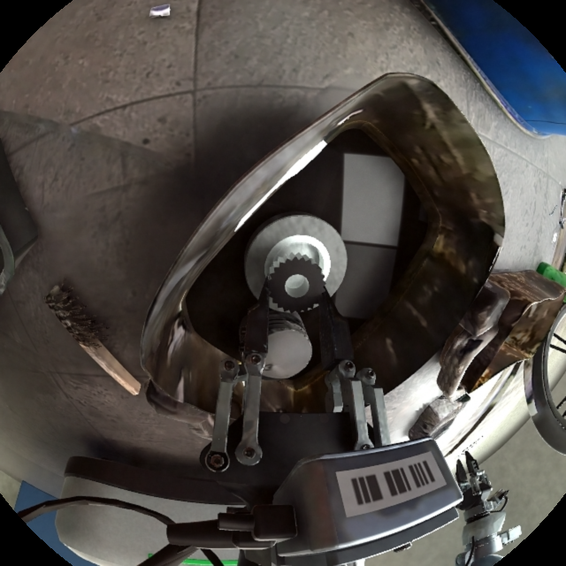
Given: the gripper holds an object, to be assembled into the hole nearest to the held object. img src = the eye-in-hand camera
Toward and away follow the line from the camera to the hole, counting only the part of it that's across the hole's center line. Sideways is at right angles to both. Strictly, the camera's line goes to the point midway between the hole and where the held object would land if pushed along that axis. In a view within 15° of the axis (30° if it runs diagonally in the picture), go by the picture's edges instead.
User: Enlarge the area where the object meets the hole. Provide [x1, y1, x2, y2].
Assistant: [220, 190, 350, 320]
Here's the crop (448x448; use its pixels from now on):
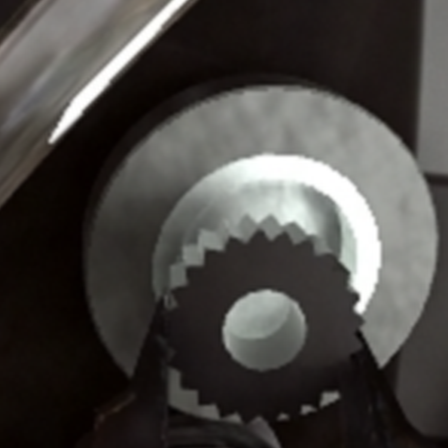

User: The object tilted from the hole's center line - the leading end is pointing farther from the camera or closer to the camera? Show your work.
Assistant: If it were straight, the object would be seen about 28° from end-on
It's seen about 16° from end-on
Its rear end leans 28 - 16 = 12° closer to the camera, so its leading end points farther from the camera
=> farther

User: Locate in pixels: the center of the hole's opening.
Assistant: (269, 268)

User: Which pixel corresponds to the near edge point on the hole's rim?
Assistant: (226, 190)

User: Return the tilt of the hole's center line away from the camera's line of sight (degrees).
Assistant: 26°

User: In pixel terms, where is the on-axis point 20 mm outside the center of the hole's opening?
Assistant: (291, 304)

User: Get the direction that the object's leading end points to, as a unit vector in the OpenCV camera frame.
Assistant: [-0.06, -0.27, 0.96]

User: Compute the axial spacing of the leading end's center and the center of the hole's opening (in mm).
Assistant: 15.9 mm

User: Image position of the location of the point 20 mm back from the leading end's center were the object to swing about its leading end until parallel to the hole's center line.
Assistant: (275, 346)

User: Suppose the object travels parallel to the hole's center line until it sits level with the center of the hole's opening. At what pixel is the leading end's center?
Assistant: (239, 275)
